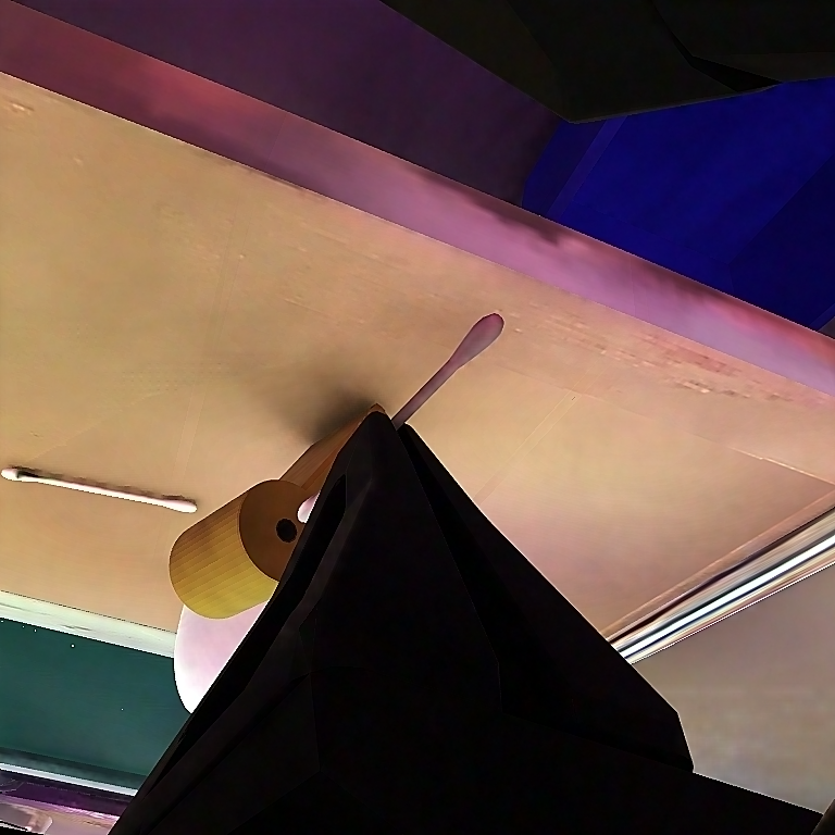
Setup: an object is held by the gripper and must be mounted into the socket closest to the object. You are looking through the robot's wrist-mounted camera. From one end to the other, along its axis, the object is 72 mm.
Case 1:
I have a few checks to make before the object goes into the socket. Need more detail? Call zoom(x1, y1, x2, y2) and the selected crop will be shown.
zoom(210, 470, 350, 610)
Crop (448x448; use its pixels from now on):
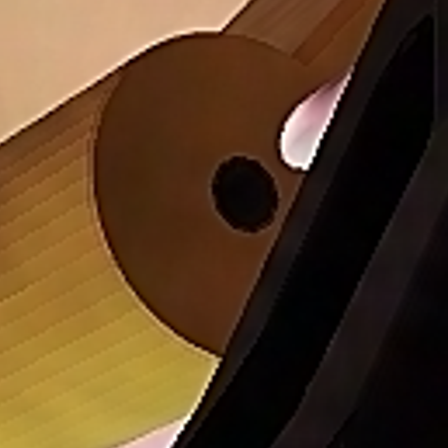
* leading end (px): [293, 155]
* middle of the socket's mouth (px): [245, 194]
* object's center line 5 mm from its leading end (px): [325, 123]
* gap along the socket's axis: 17.6 mm
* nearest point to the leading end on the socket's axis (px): [380, 120]
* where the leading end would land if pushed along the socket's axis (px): [158, 230]
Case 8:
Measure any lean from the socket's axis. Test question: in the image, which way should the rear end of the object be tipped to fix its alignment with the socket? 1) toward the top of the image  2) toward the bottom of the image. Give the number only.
2
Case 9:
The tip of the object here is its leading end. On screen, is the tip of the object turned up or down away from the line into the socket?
down
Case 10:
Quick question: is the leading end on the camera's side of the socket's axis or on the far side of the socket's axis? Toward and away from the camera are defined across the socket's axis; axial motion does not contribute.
camera's side
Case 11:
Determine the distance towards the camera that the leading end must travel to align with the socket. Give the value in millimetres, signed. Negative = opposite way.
-8.6
